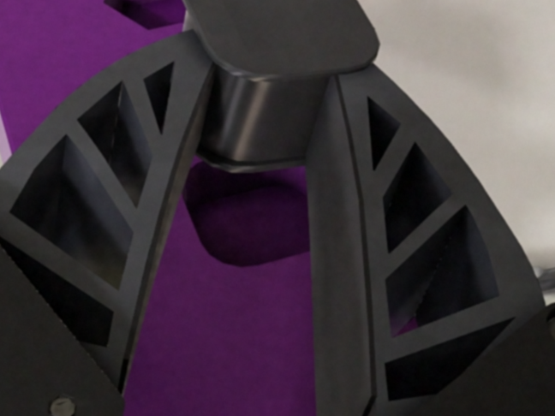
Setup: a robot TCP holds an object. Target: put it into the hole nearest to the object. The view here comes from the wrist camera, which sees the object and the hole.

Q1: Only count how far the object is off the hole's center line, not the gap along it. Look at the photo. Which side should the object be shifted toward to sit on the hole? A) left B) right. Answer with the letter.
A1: B
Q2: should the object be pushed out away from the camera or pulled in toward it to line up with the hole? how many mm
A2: pushed out away from the camera, 13 mm
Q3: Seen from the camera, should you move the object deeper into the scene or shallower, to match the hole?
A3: Deeper
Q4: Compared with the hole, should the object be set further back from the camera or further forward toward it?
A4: Further back
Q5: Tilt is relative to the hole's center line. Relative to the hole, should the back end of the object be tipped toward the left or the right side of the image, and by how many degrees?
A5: Toward the left side, 10 degrees
